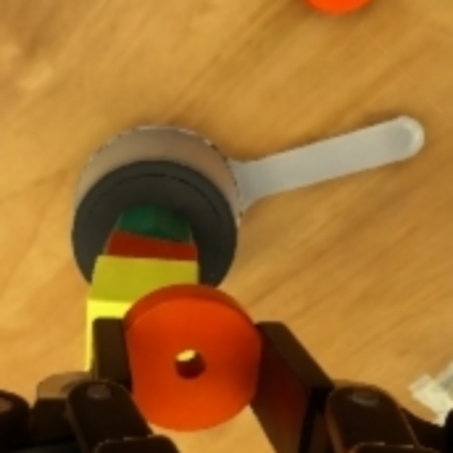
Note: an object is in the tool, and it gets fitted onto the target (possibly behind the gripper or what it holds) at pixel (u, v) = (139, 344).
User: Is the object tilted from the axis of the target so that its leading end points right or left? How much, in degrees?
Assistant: 8.3° left
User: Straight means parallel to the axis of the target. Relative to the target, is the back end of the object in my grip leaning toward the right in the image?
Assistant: Yes
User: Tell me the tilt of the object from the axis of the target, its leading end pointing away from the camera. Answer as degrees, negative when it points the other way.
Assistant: 1.4
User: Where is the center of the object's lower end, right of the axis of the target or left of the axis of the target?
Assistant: right
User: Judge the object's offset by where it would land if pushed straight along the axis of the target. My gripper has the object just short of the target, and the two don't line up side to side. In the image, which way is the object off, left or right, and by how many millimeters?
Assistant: Right, 12.1 mm
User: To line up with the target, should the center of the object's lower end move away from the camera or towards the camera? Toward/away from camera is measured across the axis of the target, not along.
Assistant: away
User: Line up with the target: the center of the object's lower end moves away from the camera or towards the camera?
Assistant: away
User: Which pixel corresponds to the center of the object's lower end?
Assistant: (183, 348)
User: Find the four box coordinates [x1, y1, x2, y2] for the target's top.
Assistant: [84, 299, 198, 388]
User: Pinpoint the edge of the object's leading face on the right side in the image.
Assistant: (256, 349)
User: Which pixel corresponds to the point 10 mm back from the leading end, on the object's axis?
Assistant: (189, 367)
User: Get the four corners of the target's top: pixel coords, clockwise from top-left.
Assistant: (86, 299), (198, 307), (191, 388), (84, 378)
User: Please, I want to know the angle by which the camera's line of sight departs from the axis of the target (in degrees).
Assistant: 26.8
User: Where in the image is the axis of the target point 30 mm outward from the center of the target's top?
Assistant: (134, 393)
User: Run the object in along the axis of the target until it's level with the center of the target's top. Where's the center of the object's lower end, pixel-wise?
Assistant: (182, 293)
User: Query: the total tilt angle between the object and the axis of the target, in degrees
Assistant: 8.4
